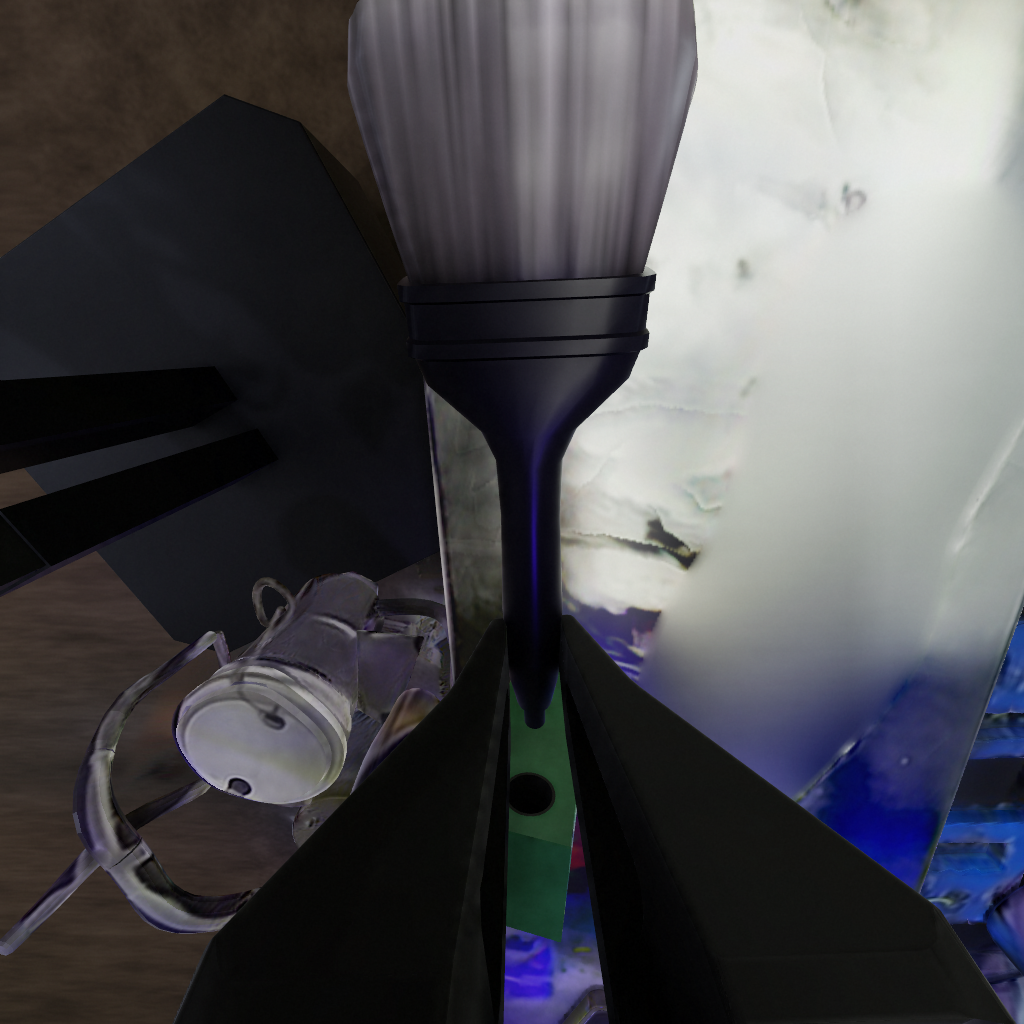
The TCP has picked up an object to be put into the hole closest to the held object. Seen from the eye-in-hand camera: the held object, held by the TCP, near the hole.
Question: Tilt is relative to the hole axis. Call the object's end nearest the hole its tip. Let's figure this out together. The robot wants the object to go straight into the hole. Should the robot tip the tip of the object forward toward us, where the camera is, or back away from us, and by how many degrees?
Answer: Forward toward us, 16 degrees.

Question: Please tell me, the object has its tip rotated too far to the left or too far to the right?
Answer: Too far to the right.

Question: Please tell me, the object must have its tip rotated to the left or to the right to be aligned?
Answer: To the left.

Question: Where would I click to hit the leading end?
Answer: (534, 719)

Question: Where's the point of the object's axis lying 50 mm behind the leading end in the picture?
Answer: (531, 583)

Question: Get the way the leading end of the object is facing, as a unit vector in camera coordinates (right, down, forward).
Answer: [0.04, 0.82, 0.58]

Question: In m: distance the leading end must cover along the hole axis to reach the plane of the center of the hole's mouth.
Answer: 0.027 m

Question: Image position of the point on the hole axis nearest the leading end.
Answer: (534, 718)

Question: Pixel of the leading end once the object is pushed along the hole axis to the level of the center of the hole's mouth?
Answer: (530, 794)
